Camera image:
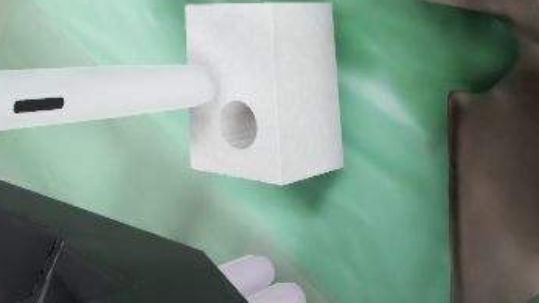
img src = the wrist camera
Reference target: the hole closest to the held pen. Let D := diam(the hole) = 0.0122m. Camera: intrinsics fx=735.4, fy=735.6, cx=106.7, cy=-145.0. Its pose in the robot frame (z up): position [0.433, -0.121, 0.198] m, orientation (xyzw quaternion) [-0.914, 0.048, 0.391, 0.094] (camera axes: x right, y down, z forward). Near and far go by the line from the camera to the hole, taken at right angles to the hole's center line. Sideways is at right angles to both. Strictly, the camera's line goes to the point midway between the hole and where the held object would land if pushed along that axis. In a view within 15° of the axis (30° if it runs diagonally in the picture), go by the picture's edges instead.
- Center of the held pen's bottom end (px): (205, 84)
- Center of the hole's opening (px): (238, 124)
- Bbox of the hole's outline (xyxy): [219, 100, 257, 149]
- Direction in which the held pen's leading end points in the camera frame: [0.70, 0.17, 0.70]
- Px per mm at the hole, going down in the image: 4.0
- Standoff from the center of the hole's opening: 1.4 mm
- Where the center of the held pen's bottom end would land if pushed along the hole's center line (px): (208, 83)
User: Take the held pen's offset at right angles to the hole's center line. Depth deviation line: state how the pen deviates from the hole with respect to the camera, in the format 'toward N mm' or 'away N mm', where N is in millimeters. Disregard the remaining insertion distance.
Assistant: away 7.3 mm
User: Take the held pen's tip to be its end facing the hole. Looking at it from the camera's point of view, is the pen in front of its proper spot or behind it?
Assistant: behind
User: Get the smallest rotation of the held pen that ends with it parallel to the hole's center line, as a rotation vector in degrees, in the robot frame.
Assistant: [2, -2, 0]
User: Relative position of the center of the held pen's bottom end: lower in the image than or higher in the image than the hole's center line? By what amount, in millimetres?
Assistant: 11.4 mm higher
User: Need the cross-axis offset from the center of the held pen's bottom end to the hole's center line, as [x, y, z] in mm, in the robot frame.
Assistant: [9.3, -9.8, 0.0]
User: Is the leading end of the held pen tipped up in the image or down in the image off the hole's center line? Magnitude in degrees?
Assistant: 1° down
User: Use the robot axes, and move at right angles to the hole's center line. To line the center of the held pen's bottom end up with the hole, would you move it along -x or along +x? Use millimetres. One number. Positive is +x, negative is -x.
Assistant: +9.3
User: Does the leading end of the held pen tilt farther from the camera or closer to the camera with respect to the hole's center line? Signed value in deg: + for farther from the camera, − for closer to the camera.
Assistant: +2
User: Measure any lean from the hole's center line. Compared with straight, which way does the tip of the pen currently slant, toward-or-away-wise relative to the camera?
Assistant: Away from the camera
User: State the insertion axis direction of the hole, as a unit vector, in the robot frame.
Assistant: [0.00, 0.00, -1.00]
